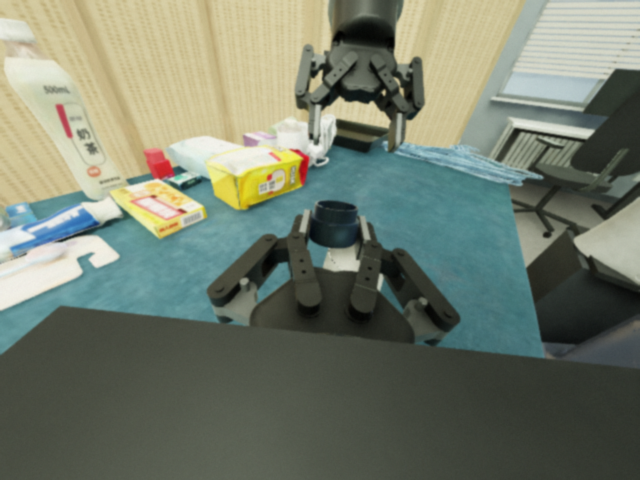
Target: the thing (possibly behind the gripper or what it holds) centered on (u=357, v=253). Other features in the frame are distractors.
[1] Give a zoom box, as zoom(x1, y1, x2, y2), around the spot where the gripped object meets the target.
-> zoom(240, 200, 430, 390)
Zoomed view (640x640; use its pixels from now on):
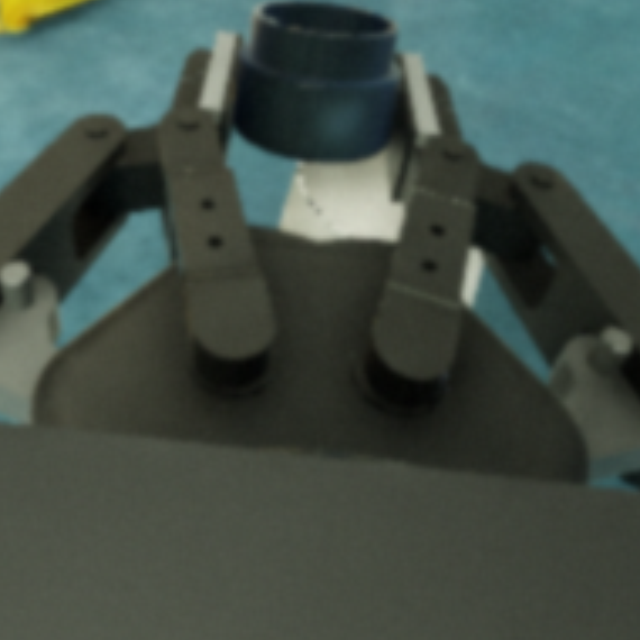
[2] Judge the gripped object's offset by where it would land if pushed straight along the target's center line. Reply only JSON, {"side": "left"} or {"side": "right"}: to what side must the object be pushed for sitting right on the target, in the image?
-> {"side": "right"}
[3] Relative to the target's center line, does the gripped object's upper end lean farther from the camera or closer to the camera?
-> Farther
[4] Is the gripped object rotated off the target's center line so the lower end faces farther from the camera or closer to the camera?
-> Closer
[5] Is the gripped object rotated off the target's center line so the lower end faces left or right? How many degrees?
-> Right, 2°
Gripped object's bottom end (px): [309, 132]
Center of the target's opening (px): [397, 178]
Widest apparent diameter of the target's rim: 198 px
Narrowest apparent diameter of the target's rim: 128 px
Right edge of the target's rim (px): [495, 200]
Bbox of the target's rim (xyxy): [302, 118, 494, 252]
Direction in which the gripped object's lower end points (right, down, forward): [-0.11, 0.92, 0.39]
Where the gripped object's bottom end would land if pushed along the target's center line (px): [305, 157]
